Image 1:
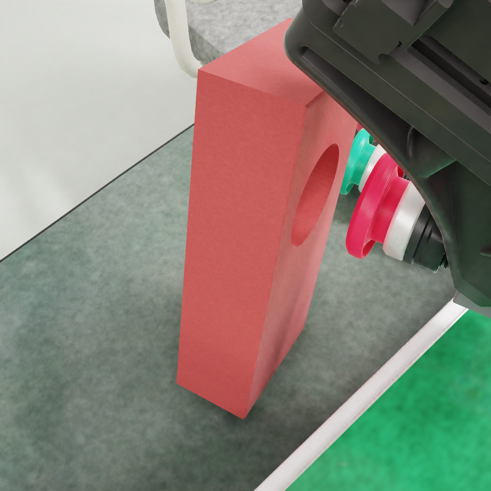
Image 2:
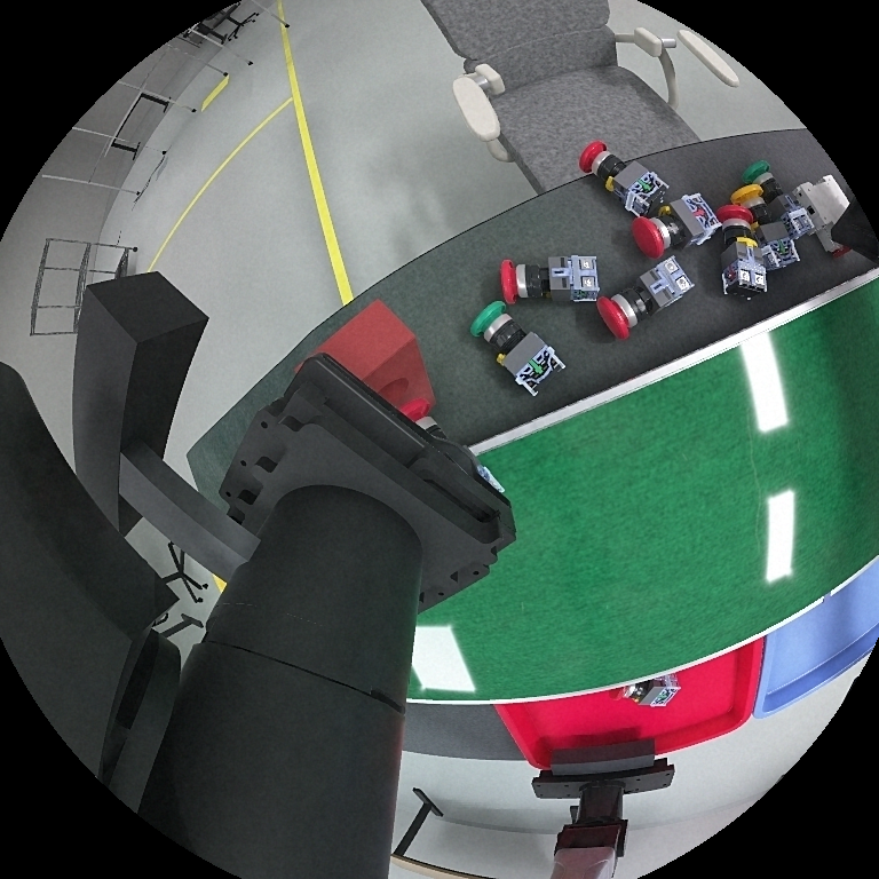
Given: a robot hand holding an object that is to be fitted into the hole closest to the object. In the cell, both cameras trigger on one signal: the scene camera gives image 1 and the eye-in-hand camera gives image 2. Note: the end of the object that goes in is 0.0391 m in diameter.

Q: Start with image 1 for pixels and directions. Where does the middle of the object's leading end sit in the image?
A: (363, 199)
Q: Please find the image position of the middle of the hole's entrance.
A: (315, 196)
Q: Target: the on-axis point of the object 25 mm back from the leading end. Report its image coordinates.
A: (432, 226)
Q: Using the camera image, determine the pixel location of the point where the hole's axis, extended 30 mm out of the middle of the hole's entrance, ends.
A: (394, 227)
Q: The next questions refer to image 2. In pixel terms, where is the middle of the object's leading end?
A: (399, 415)
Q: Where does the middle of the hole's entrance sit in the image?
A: (385, 399)
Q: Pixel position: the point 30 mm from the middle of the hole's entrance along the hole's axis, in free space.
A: (413, 432)
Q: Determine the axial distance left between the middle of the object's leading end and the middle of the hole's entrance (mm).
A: 17 mm
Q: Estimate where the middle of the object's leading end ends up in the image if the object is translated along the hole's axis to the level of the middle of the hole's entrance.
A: (383, 396)
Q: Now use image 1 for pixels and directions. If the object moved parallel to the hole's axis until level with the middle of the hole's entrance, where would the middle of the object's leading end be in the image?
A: (319, 182)
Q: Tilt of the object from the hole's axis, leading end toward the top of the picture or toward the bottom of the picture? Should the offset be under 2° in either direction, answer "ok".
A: ok
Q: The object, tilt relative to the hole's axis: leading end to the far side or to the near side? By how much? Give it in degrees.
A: far side, 1°
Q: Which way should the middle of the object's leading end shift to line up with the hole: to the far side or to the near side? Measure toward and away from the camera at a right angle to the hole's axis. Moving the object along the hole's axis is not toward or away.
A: far side
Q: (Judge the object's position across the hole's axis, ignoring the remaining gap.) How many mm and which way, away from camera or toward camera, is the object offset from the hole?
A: 3 mm toward the camera.
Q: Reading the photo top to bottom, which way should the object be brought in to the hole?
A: Toward the bottom
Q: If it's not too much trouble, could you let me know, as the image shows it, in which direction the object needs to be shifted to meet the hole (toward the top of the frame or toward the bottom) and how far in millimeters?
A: Toward the bottom of the frame, 5 mm
